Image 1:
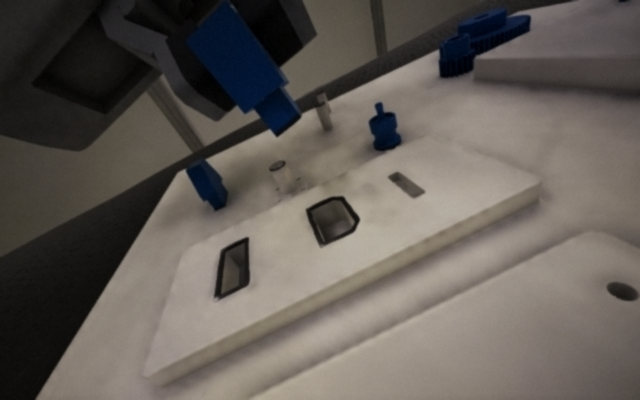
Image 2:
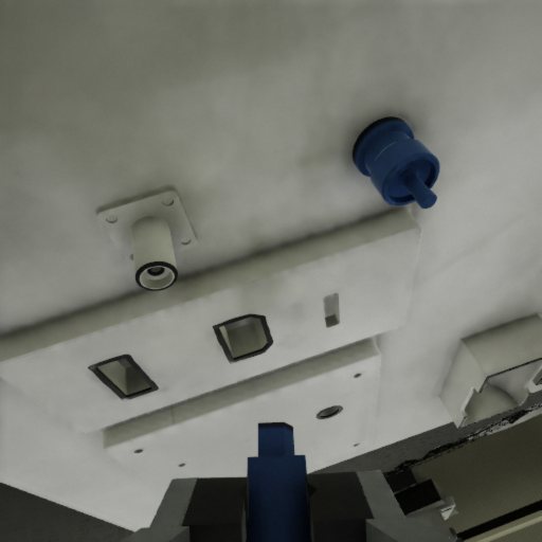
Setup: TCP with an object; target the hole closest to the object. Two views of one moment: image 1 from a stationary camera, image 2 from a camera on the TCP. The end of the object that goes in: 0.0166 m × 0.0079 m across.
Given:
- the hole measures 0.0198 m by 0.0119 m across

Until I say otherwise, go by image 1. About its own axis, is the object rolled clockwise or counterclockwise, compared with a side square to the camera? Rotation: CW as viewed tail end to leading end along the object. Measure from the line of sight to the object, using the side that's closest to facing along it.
Clockwise
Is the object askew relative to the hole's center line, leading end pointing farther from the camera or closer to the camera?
Closer
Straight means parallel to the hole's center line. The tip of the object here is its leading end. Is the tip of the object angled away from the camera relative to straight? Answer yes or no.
no
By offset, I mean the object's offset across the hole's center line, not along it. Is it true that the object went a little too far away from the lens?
Yes
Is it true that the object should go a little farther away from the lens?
No
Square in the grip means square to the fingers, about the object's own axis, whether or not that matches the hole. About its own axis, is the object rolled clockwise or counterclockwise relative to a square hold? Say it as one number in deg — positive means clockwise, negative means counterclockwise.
0
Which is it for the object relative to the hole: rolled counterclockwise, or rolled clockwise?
Clockwise
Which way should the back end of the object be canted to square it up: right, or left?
It should be canted right.
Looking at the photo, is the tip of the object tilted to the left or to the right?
To the right.
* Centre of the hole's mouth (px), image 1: (331, 216)
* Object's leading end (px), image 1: (290, 123)
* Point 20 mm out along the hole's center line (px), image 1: (309, 168)
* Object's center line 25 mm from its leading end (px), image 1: (226, 38)
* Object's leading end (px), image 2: (276, 440)
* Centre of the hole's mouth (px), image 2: (245, 338)
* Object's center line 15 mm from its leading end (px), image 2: (278, 508)
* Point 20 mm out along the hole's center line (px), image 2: (263, 399)
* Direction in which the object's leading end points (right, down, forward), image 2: [-0.02, -0.64, 0.77]
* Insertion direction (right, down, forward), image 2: [-0.27, -0.71, 0.64]
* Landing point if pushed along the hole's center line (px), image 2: (244, 330)
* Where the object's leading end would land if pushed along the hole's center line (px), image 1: (329, 209)
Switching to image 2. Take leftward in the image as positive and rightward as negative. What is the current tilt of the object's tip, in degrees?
-14°
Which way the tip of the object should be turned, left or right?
It should be turned to the left.
